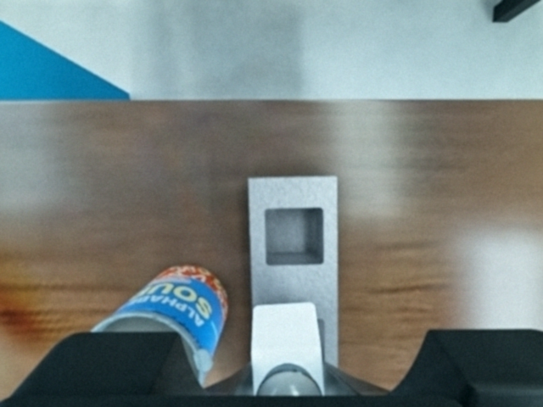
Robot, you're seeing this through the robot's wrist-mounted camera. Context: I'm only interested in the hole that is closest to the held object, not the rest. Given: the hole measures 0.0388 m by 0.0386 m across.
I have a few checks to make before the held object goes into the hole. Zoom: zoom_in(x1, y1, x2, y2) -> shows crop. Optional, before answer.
zoom_in(190, 207, 390, 407)
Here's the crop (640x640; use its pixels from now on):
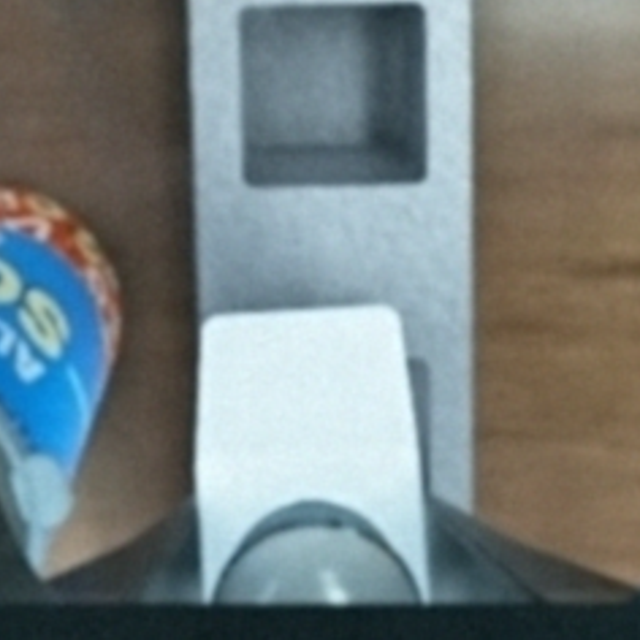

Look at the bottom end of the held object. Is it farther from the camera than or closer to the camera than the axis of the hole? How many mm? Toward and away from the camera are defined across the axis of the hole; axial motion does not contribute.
closer, 19 mm

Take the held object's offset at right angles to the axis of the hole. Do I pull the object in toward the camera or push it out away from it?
Push it out away from the camera, 19 mm.

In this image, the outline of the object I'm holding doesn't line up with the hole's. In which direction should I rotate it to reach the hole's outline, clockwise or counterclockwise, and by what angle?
Clockwise, 3°.

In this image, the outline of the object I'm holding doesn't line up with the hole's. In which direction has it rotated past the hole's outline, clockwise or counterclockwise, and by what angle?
Counterclockwise, 3°.

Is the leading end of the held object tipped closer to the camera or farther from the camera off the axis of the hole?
farther

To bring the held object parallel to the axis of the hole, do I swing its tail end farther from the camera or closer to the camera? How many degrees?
farther, 8°

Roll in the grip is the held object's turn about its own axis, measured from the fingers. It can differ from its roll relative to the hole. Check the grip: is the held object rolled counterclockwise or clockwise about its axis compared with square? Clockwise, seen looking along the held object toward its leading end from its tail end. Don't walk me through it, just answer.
counterclockwise

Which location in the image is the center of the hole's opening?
(339, 444)

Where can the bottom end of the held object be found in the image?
(305, 406)

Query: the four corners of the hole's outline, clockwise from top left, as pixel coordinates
(246, 360), (429, 357), (431, 528), (251, 530)

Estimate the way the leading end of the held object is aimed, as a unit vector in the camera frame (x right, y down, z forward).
[0.03, 0.04, 1.00]

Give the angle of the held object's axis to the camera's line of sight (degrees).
22°

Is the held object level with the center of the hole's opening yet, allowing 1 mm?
no

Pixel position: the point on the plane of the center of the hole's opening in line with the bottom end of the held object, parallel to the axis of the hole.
(303, 364)

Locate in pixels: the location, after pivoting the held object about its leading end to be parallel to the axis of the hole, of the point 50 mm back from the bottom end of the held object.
(318, 602)

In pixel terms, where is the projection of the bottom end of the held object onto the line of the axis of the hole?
(345, 493)

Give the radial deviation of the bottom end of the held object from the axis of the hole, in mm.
20 mm
